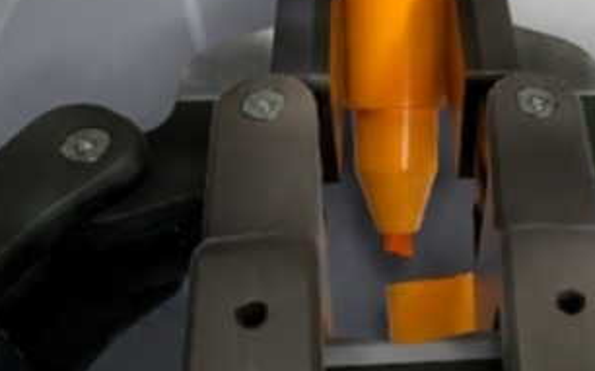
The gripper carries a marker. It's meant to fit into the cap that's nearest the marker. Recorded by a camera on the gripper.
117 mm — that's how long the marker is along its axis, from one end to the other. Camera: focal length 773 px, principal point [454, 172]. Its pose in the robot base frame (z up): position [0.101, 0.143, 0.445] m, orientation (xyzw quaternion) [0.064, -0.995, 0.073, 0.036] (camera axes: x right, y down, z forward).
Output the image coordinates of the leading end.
[401, 259]

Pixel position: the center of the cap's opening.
[432, 279]

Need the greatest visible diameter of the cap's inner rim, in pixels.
80 px

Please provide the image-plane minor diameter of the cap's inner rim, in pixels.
3 px

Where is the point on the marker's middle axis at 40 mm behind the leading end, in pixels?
[396, 23]

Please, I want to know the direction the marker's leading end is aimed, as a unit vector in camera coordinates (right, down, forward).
[0.01, 0.99, 0.11]

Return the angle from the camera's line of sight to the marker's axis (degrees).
77.2°

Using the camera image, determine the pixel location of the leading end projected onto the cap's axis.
[428, 255]

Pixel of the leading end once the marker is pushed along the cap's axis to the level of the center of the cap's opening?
[404, 283]

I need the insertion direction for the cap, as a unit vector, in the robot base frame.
[-0.27, 0.96, -0.03]

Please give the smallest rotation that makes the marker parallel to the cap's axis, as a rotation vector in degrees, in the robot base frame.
[12, 4, 6]

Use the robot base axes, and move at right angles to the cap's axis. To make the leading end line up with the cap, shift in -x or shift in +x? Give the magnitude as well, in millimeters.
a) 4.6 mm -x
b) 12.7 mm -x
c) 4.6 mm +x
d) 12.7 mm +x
a

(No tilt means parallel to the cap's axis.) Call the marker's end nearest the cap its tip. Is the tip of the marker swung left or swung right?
It's swung left.

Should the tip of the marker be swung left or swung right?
It should be swung right.

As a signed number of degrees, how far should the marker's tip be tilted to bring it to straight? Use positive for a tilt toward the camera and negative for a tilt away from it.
+12.8°

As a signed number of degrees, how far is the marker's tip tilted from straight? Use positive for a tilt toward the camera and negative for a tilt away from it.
-12.8°

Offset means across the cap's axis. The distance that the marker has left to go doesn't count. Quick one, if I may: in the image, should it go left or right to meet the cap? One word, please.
right

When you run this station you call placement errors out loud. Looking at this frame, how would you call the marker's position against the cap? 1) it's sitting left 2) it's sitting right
1
